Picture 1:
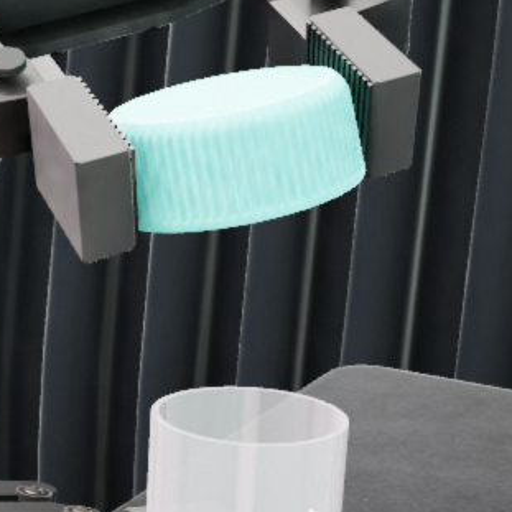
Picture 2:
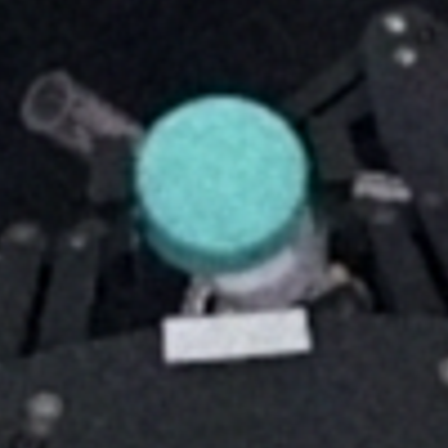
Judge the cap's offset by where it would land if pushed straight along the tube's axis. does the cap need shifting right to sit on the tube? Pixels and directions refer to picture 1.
yes
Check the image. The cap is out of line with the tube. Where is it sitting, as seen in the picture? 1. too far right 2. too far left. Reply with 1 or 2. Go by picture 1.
2
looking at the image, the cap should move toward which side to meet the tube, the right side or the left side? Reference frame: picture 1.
the right side
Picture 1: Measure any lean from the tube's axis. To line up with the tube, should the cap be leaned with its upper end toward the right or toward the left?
Its upper end should be leaned toward the right.
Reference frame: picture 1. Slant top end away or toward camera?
away
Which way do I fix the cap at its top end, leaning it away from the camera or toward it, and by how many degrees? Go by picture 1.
Away from the camera, 4°
